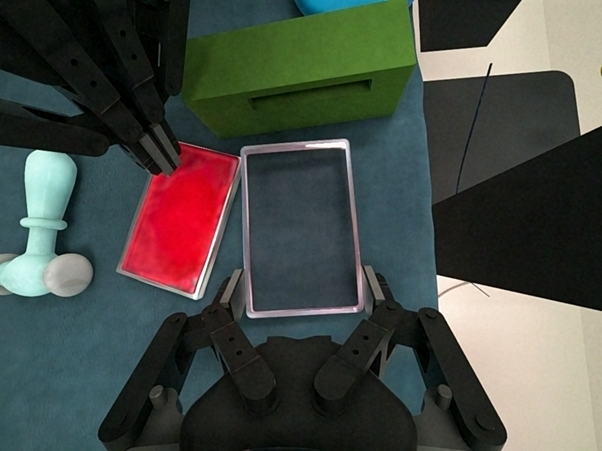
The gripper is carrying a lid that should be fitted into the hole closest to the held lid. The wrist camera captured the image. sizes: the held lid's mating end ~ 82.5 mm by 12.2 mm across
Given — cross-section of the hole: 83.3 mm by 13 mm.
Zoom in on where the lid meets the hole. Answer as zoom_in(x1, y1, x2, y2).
zoom_in(90, 30, 410, 350)
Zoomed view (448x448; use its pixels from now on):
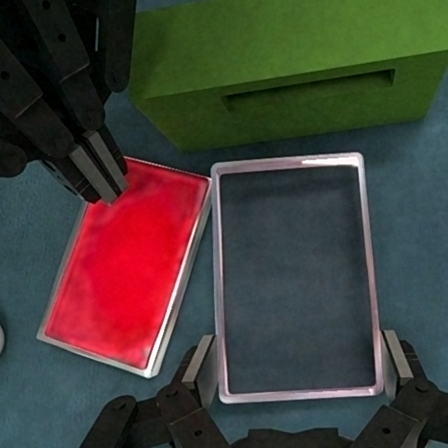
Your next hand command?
Twist the lid 4° counterclockwise, as seen from its back end. Move the lid 13.1 mm right and 25.4 mm towards the camera. Then slide it straight in.
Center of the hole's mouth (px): [306, 91]
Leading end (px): [286, 161]
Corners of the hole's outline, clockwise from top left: [218, 96], [396, 68], [392, 86], [227, 111]
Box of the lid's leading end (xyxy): [211, 150, 361, 171]
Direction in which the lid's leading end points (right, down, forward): [-0.06, -0.99, 0.11]
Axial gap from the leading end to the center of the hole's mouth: 22.5 mm
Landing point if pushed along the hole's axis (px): [283, 123]
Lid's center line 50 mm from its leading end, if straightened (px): [293, 250]
